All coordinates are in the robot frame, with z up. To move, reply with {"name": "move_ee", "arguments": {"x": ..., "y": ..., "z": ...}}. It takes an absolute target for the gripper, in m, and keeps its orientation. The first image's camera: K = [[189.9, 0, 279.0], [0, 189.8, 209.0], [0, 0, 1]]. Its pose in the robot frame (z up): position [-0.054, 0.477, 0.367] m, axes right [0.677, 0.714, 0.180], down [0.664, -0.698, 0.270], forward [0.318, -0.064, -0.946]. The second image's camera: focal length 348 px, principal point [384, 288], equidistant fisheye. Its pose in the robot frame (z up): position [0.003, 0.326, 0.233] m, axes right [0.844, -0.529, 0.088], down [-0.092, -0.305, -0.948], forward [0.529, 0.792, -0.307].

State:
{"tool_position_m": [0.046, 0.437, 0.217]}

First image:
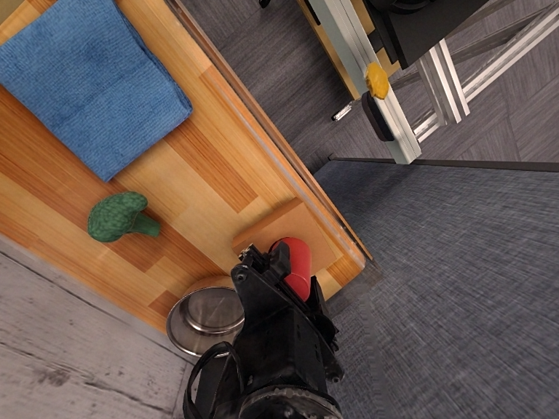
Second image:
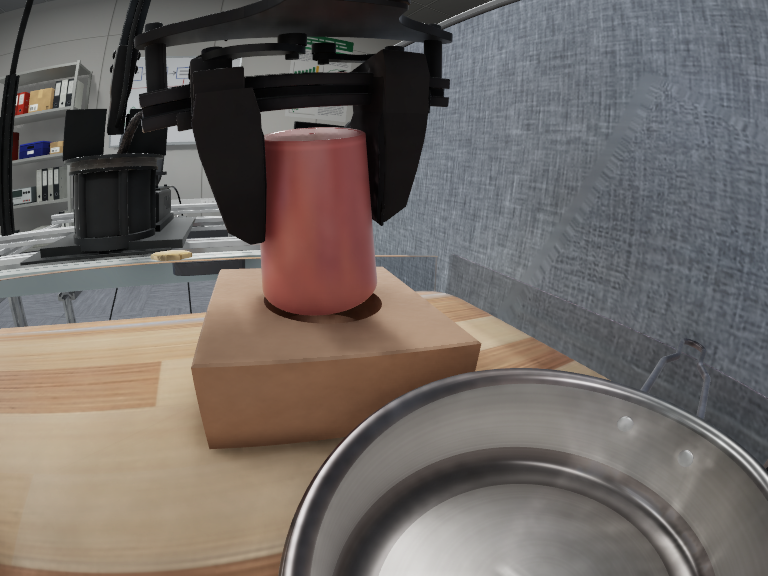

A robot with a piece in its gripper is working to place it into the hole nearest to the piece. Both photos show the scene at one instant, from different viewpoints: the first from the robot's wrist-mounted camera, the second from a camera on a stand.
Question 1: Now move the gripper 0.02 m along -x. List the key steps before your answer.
Now at [0.046, 0.437, 0.217]
Move by [-0.020, 0.000, 0.000]
x: 0.046 - 0.020 = 0.026
y: 0.437 + 0.000 = 0.437
z: 0.217 + 0.000 = 0.217
Answer: {"name": "move_ee", "arguments": {"x": 0.026, "y": 0.437, "z": 0.217}}
